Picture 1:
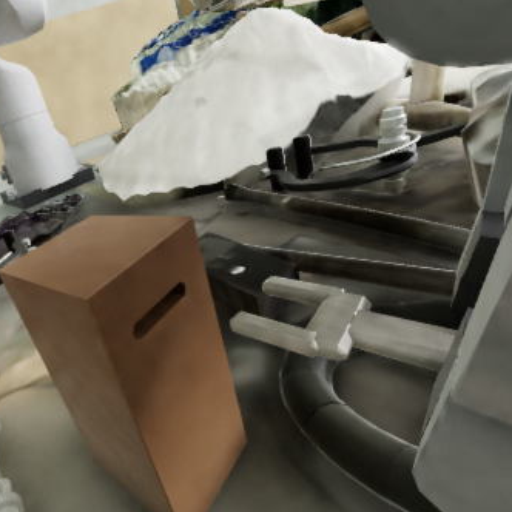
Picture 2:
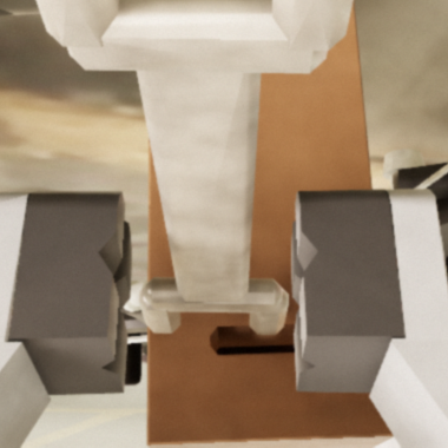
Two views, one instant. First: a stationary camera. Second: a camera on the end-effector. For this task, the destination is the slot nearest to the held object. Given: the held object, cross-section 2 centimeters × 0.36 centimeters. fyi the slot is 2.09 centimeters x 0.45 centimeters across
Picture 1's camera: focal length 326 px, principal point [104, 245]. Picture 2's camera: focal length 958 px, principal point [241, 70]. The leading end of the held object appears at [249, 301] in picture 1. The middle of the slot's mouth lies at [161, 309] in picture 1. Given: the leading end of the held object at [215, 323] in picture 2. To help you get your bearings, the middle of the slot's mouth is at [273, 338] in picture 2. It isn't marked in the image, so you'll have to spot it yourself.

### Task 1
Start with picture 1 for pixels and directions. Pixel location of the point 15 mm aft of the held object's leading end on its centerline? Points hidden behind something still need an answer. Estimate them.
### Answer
[329, 321]
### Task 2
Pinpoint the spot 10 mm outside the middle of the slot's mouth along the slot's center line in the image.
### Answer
[196, 318]
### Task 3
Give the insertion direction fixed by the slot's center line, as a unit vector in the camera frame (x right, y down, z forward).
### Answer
[-0.65, -0.07, 0.76]
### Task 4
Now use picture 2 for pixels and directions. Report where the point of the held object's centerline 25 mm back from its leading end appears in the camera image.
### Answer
[212, 276]
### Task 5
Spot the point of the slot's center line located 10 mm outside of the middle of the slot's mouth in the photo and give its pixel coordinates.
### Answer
[276, 327]
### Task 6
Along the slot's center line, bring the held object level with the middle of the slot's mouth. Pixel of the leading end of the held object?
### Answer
[217, 343]
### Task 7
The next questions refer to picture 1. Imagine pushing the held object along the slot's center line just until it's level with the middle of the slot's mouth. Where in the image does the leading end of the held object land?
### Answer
[182, 287]
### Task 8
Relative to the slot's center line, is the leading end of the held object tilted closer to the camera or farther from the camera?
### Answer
Closer
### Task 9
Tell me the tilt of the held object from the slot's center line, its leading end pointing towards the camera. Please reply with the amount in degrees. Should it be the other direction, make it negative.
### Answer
+2
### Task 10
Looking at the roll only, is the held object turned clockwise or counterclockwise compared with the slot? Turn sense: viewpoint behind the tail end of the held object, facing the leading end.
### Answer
Clockwise
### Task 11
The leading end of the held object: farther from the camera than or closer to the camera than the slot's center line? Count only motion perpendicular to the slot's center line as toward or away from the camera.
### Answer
Farther
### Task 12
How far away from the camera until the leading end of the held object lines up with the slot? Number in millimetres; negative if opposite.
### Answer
-6.6
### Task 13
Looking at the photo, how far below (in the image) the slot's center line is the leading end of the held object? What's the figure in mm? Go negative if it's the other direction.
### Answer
-6.5
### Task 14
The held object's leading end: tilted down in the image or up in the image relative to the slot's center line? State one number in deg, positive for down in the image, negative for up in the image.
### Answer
-2
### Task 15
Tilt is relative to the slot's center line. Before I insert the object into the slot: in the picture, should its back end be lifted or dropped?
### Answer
Lifted
